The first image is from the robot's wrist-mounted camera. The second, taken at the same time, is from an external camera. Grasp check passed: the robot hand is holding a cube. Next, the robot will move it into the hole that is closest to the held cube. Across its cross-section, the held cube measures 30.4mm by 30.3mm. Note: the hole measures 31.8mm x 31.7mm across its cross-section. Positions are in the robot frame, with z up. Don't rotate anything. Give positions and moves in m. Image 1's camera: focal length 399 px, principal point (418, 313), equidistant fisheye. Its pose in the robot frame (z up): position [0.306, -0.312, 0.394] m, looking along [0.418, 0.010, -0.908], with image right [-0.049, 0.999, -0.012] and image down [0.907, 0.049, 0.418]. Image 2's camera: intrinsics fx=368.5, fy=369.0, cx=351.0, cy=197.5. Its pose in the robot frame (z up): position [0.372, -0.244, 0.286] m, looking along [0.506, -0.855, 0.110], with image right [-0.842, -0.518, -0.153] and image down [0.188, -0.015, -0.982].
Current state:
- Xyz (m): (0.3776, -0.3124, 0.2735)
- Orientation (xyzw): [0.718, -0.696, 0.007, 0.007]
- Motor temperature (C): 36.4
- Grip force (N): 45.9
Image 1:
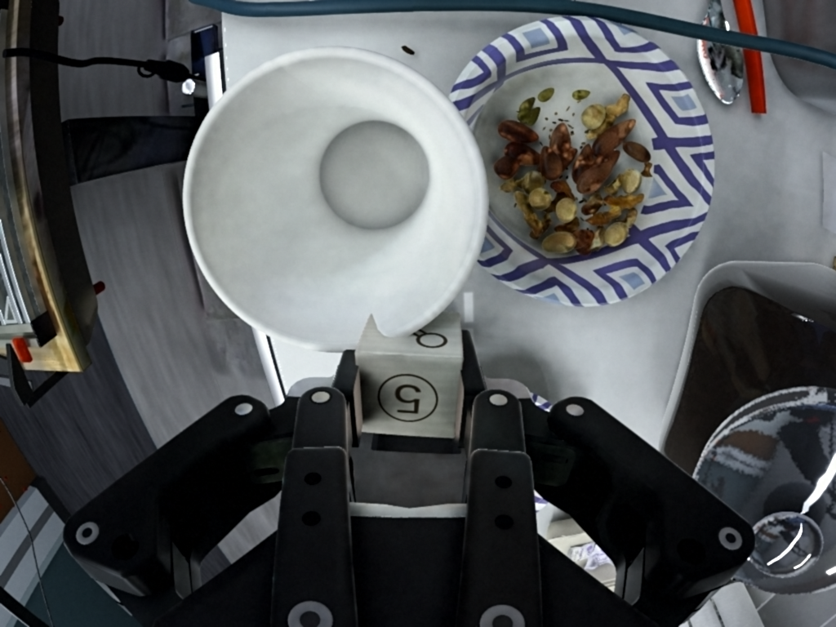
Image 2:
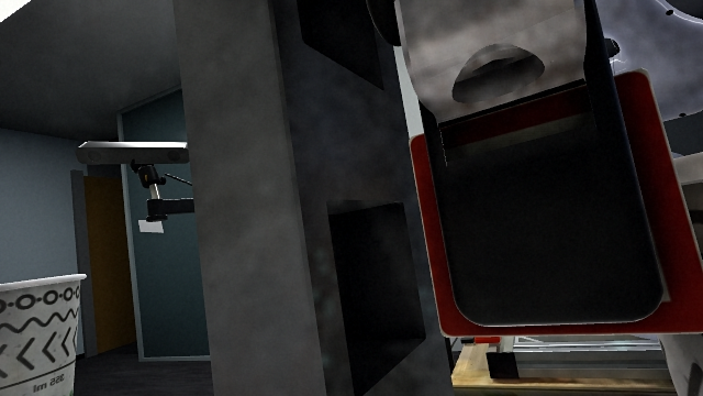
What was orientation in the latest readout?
[0.718, -0.696, 0.007, 0.007]

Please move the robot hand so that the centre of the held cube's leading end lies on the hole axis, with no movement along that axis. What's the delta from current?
(0.0000, 0.0026, -0.0073)
